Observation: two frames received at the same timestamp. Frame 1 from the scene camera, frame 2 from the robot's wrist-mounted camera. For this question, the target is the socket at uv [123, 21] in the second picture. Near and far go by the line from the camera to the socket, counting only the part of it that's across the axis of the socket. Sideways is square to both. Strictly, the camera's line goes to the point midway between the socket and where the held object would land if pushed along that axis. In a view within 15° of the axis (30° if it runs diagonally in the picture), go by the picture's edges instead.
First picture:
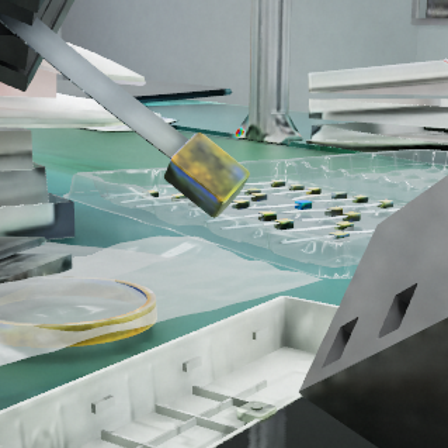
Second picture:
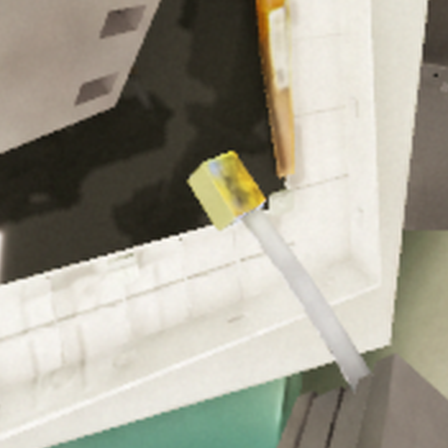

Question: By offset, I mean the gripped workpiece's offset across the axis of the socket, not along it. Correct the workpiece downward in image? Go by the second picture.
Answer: No

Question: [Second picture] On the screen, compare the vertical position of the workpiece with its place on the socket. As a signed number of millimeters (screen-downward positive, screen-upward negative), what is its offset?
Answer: +8.5 mm

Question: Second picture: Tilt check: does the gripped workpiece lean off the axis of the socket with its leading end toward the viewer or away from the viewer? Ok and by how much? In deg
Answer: 1.1° away

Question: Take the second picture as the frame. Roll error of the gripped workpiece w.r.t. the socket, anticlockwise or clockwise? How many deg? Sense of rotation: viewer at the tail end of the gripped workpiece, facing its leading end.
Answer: 0.6° clockwise

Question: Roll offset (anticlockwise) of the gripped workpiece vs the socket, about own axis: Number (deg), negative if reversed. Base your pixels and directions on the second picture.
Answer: -0.6

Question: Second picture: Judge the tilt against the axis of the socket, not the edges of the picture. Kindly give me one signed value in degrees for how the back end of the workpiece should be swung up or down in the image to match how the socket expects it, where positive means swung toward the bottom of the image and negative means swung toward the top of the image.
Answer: -13.7°
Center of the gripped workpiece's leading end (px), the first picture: (233,196)
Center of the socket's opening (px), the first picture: (397,311)
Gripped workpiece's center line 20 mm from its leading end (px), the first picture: (140,121)
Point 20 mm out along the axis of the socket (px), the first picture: (302,242)
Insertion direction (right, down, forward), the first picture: [0.79, 0.56, 0.25]
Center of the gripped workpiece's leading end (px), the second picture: (210,163)
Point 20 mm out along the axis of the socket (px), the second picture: (194,85)
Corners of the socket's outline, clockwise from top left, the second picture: (108,11), (147,3), (136,29), (98,39)
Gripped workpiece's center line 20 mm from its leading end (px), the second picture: (270,258)
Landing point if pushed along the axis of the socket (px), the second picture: (94,54)
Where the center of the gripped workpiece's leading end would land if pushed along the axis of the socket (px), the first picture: (381,304)

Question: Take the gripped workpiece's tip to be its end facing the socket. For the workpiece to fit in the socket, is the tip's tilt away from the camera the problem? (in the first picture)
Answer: No
